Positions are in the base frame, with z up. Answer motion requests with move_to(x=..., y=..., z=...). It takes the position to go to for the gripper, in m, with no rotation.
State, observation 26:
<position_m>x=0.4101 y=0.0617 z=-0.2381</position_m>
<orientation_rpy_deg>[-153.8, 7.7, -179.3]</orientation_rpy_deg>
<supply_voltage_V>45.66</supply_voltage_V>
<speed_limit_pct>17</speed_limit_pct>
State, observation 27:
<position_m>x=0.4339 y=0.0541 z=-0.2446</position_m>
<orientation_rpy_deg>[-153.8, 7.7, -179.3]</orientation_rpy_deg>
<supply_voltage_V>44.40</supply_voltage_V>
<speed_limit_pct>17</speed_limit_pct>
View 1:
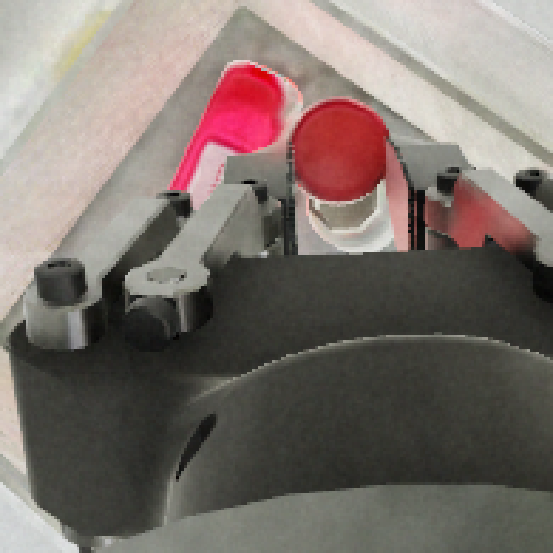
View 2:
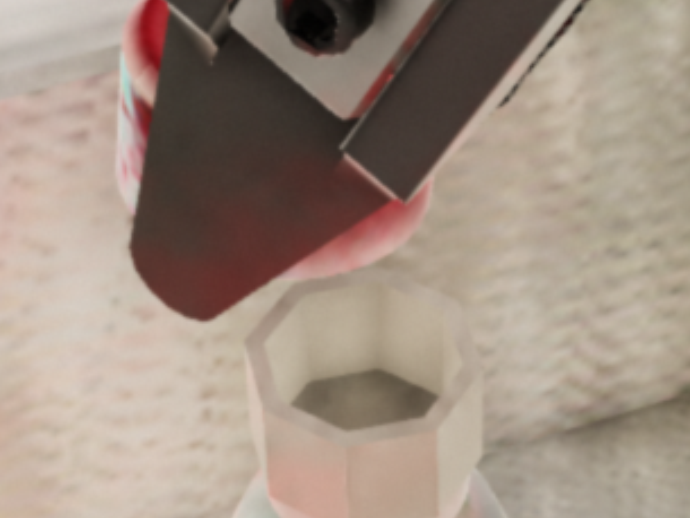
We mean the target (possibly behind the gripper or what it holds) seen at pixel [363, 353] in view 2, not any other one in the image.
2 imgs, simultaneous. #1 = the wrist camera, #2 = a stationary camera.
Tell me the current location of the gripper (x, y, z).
x=0.4339 y=0.0541 z=-0.2446
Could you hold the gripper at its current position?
move_to(x=0.4339, y=0.0541, z=-0.2446)
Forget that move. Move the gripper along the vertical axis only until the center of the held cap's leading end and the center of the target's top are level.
move_to(x=0.4339, y=0.0541, z=-0.2587)
